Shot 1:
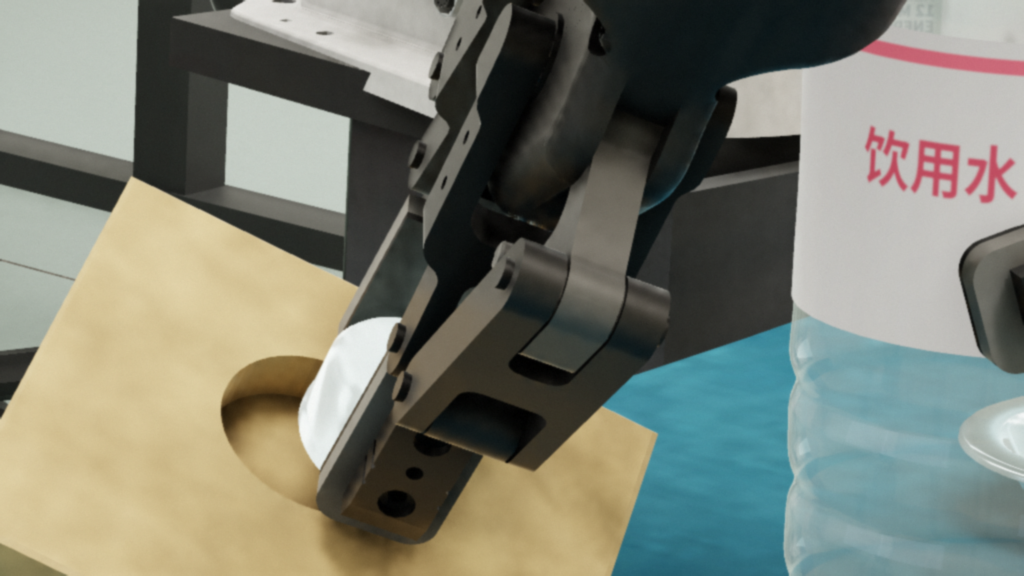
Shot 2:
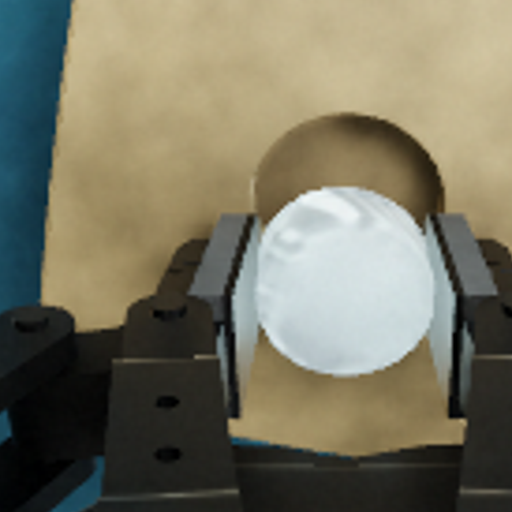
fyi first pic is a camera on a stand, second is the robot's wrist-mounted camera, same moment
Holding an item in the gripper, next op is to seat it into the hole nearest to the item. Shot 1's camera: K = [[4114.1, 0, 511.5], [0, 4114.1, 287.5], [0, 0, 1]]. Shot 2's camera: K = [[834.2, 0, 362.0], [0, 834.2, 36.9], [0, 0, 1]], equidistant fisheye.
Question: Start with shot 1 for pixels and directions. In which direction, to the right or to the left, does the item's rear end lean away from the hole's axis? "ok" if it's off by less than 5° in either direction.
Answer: ok
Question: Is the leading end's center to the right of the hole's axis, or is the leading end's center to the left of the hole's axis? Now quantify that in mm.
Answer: Right, 10.2 mm
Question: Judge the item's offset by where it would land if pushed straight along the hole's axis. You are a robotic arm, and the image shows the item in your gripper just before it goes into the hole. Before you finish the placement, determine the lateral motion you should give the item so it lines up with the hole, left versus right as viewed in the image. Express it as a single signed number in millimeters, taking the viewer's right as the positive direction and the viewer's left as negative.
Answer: -10.2 mm
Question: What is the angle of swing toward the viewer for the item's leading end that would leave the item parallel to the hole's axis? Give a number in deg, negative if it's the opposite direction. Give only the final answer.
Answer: 0
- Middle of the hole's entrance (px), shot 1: (320, 434)
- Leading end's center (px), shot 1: (381, 443)
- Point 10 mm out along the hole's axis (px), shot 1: (340, 396)
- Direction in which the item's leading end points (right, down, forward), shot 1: [-0.38, 0.68, 0.63]
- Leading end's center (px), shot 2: (343, 265)
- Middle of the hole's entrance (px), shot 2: (347, 208)
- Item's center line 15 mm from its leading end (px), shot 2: (342, 299)
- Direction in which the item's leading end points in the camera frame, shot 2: [-0.02, -0.14, 0.99]
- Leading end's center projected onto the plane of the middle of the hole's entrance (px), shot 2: (343, 258)
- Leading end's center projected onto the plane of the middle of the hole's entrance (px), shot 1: (375, 455)
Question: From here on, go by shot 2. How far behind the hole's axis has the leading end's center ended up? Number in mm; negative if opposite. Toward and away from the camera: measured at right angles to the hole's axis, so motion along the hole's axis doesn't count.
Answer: 10.4
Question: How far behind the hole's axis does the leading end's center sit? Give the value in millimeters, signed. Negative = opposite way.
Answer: 10.4
